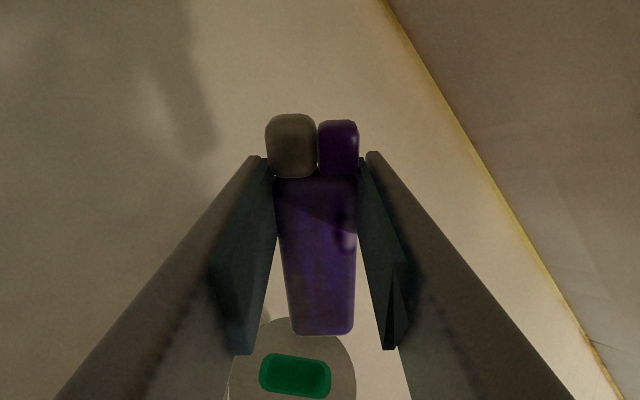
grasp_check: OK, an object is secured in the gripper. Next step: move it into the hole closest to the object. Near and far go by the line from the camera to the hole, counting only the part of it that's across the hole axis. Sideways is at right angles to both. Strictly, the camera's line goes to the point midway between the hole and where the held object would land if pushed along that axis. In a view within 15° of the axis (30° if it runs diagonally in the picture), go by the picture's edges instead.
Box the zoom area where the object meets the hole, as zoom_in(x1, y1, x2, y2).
zoom_in(140, 30, 510, 400)
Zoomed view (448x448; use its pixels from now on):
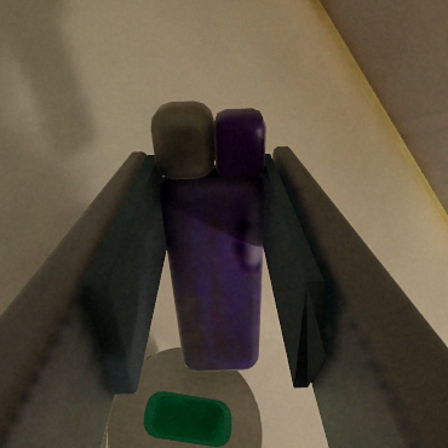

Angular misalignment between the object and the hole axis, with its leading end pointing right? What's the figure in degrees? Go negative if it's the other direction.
15.6

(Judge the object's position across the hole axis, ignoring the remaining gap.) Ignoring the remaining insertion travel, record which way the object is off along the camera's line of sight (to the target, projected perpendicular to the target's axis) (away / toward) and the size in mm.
Away, 9.4 mm

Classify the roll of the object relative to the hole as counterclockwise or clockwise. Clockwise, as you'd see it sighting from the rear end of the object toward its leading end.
counterclockwise

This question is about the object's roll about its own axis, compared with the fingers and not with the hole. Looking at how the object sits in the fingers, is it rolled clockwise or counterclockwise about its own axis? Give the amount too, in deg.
clockwise, 0.2°

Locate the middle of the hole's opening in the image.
x=188, y=417

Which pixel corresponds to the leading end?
x=220, y=360

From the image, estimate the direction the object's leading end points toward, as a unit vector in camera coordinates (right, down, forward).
[0.04, 0.86, 0.51]

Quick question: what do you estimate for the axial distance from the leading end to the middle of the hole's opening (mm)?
23.1 mm

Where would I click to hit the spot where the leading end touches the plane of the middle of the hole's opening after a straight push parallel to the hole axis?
x=206, y=394
